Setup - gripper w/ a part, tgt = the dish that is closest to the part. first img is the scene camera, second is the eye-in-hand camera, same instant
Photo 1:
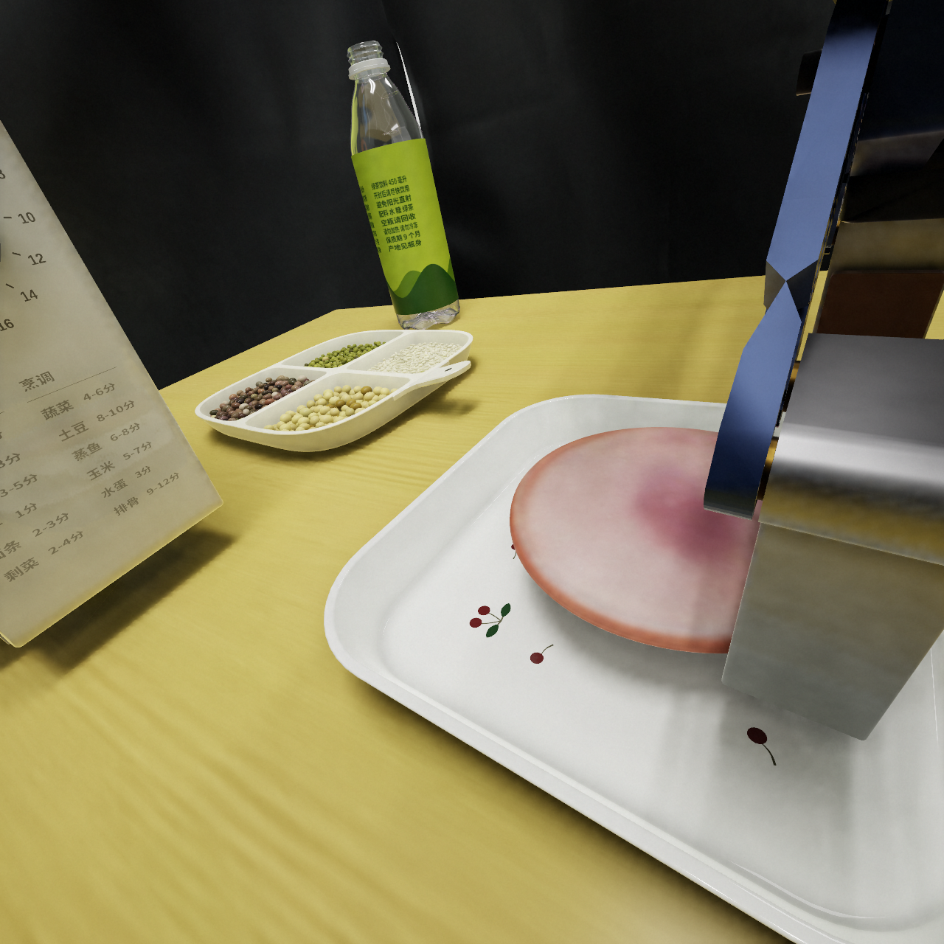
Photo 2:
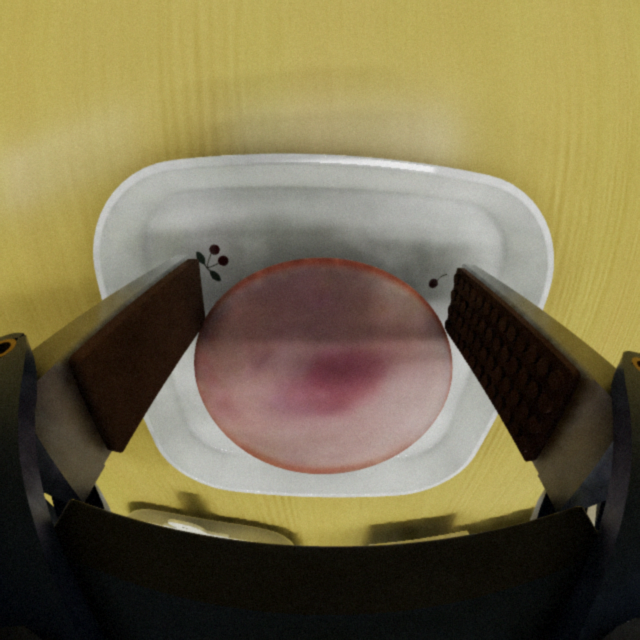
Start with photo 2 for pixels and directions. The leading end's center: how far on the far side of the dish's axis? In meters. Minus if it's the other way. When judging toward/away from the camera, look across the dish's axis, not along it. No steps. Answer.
-0.006
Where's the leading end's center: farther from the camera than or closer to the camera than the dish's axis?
Closer
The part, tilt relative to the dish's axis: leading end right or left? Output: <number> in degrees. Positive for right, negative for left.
0
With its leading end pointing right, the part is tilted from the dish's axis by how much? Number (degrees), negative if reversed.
0
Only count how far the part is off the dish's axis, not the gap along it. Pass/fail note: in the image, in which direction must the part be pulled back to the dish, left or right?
Left
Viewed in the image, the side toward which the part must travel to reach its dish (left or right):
Left
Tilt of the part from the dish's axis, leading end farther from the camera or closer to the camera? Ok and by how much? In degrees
Farther, 5 degrees
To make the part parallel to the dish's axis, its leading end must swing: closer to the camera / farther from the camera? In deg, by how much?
Closer, 5 degrees
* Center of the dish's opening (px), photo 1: (647, 520)
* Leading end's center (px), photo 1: (669, 516)
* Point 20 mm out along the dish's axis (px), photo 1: (646, 460)
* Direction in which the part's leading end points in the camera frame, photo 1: [0.13, 0.82, 0.56]
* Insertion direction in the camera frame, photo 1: [0.20, 0.83, 0.52]
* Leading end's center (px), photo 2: (322, 385)
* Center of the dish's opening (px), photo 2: (321, 392)
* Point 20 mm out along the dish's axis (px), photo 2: (320, 436)
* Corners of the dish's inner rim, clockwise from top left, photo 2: (85, 183), (566, 204), (451, 488), (178, 481)
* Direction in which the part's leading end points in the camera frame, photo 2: [0.01, -0.43, 0.90]
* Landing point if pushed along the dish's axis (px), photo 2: (322, 379)
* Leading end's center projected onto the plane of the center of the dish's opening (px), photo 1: (669, 525)
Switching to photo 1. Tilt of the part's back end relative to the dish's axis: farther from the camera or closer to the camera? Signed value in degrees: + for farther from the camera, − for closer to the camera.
-1
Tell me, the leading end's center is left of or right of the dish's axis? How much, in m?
Right, 0.006 m
